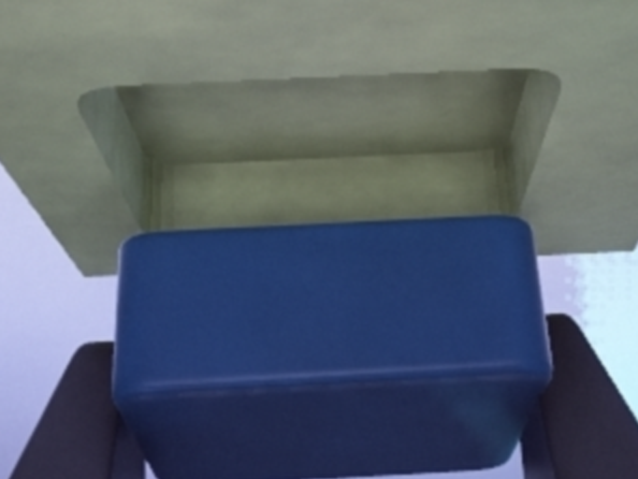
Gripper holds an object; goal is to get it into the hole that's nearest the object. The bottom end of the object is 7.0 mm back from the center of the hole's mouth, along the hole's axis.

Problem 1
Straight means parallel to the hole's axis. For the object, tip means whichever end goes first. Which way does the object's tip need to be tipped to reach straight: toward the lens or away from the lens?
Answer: Toward the lens, by 5°.
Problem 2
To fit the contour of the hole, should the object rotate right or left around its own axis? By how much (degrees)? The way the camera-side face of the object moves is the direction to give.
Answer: 1° left
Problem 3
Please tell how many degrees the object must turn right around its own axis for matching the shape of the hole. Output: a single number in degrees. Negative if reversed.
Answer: -1
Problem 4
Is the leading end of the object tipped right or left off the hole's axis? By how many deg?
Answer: 1° left
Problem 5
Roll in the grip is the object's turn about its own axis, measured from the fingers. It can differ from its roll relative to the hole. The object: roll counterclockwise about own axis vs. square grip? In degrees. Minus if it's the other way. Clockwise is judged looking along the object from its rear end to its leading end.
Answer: -1
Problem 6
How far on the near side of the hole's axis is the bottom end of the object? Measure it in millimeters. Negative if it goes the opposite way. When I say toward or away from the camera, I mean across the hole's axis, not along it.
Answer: -12
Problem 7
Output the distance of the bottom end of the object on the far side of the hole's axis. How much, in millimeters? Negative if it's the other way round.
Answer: 12
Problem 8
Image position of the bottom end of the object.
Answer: [328, 293]
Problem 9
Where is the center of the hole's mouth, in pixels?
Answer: [326, 166]
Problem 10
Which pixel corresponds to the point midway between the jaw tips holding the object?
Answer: [314, 357]
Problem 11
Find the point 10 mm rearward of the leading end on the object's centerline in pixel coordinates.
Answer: [333, 412]
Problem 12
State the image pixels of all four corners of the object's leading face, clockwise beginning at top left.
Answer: [112, 229], [538, 209], [492, 342], [163, 359]
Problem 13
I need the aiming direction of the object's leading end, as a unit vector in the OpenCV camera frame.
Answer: [-0.06, -0.84, 0.54]
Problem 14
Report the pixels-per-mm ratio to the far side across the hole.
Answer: 4.5
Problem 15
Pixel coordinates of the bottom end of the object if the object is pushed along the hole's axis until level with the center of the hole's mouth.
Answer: [325, 215]
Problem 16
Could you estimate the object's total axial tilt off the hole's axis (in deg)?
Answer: 5
